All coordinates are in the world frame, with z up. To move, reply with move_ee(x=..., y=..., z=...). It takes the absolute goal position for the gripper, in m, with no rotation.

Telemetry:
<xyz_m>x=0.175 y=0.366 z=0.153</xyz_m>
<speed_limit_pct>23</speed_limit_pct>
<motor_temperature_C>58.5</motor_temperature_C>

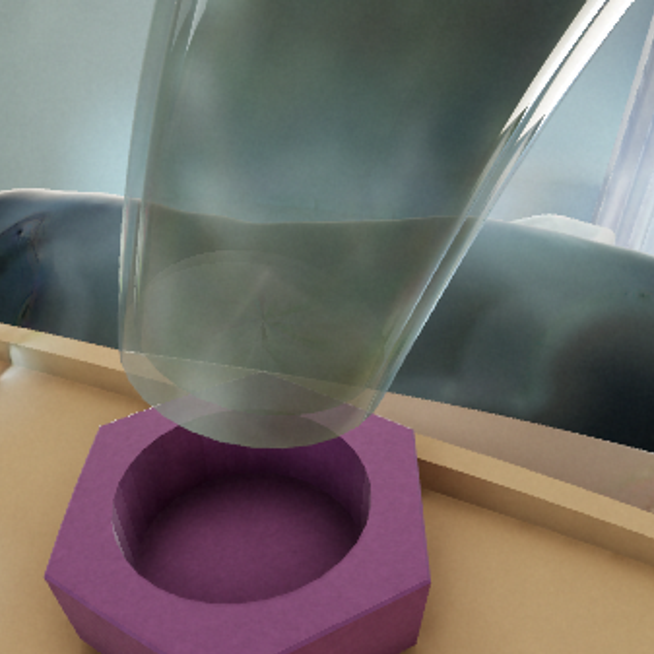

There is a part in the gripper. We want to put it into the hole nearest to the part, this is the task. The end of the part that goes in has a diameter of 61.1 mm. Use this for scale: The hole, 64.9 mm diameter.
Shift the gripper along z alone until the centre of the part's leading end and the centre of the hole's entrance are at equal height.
move_ee(x=0.175, y=0.366, z=0.116)
